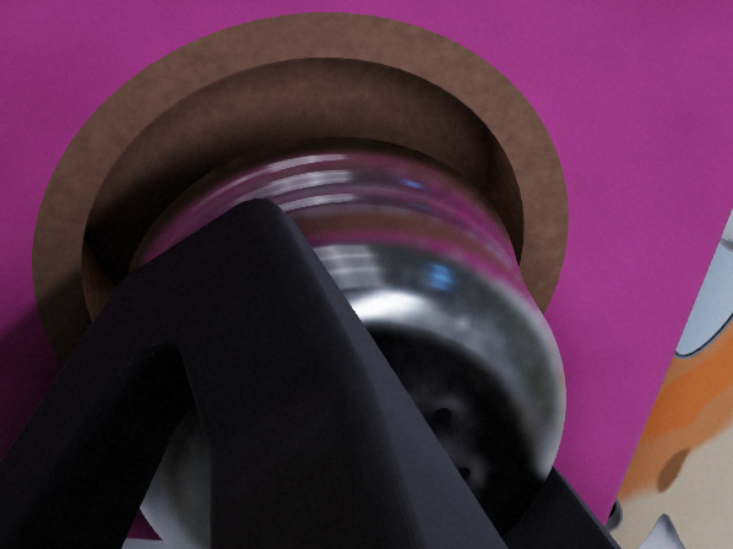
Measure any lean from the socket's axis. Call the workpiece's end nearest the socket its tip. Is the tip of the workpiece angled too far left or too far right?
Too far right

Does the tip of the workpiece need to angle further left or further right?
Further left

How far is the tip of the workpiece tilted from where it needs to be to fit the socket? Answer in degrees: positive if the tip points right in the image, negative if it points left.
+2°

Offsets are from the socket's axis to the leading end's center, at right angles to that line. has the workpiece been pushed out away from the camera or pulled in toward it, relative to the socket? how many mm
pushed out away from the camera, 4.3 mm
